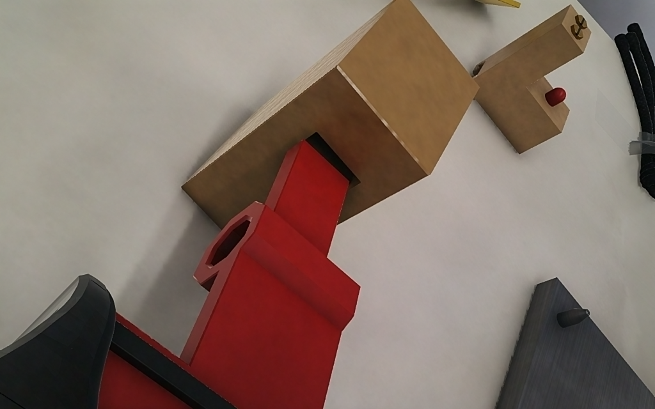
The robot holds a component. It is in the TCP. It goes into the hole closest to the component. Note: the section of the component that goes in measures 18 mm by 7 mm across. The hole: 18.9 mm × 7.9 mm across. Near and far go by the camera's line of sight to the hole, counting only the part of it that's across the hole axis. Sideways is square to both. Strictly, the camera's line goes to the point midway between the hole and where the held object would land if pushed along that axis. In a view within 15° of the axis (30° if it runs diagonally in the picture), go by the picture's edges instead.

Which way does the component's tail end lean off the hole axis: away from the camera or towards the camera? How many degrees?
towards, 6.9 degrees
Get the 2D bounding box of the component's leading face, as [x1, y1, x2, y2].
[286, 138, 350, 193]
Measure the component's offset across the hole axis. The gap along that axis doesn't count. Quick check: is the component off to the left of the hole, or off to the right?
It's off to the left.
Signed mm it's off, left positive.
2 mm
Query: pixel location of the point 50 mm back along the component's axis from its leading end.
(272, 295)
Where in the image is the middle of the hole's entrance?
(330, 163)
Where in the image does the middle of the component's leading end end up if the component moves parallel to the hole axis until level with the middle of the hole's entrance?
(323, 159)
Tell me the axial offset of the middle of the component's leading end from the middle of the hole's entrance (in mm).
3 mm
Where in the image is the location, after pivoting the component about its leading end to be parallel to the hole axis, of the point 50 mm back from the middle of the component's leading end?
(226, 285)
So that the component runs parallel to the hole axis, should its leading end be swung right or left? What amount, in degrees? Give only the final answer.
right, 10.8 degrees
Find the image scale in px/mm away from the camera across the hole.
2.7
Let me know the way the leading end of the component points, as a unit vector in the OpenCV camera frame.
[0.20, -0.61, 0.77]
